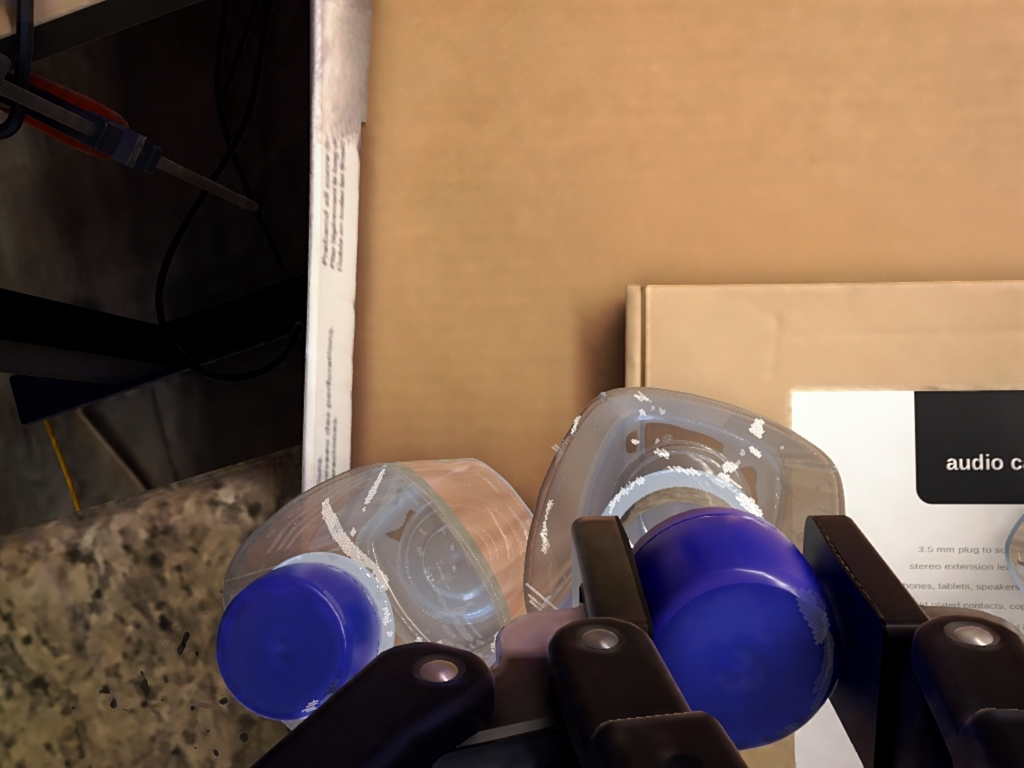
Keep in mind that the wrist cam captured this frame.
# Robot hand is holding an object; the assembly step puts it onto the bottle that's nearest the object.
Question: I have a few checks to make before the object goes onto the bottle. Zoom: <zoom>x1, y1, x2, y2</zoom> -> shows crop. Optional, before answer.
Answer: <zoom>470, 408, 830, 768</zoom>
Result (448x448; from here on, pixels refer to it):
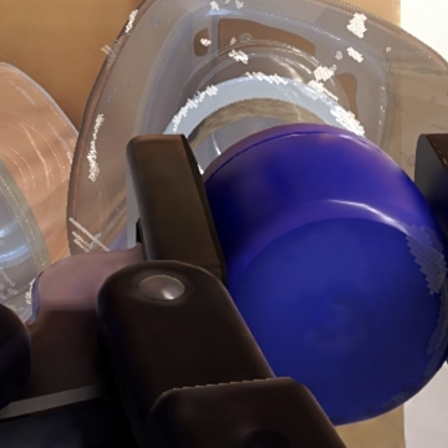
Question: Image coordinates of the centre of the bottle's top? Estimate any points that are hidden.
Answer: [263, 203]
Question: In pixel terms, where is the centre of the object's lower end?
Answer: [296, 230]
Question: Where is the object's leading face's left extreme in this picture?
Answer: [177, 238]
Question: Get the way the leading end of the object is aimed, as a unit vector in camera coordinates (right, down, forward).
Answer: [-0.03, -0.26, 0.96]
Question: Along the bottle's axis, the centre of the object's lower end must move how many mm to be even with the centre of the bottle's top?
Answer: Unclear from nearly end-on: roughly 0 to 18 mm. A side view would settle it.
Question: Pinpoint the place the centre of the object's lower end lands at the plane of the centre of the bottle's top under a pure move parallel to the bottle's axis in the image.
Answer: [293, 219]
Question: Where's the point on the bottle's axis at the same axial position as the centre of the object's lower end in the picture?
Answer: [264, 213]
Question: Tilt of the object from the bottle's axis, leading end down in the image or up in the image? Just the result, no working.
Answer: up
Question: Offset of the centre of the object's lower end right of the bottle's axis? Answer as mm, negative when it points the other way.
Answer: 3.9
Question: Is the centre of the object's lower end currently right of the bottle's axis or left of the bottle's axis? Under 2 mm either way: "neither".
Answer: right
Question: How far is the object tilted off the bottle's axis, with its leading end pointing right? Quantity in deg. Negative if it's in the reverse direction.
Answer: -10
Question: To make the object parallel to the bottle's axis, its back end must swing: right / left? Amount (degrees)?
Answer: 10° left
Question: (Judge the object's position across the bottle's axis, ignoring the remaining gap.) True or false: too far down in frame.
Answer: True
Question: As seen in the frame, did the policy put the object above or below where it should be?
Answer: Below
